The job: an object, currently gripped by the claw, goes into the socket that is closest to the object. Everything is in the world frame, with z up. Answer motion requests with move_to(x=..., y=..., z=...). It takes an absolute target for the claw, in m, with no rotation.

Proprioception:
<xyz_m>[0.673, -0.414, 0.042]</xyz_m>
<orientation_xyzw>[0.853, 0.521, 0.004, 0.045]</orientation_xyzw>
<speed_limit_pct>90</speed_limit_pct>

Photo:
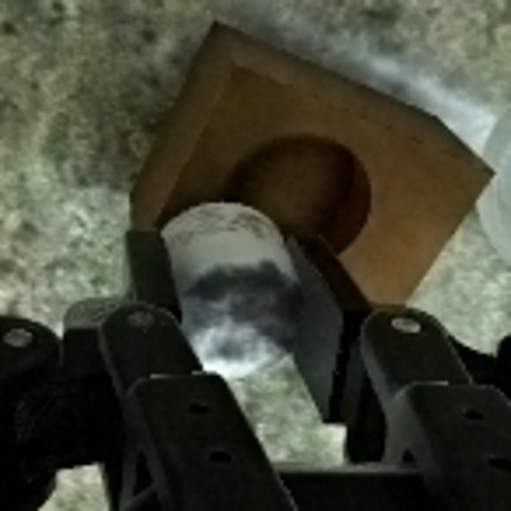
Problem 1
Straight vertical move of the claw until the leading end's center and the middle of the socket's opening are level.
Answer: move_to(x=0.673, y=-0.414, z=0.038)
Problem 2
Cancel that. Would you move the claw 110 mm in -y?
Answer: move_to(x=0.673, y=-0.524, z=0.042)
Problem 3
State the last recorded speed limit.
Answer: 90%
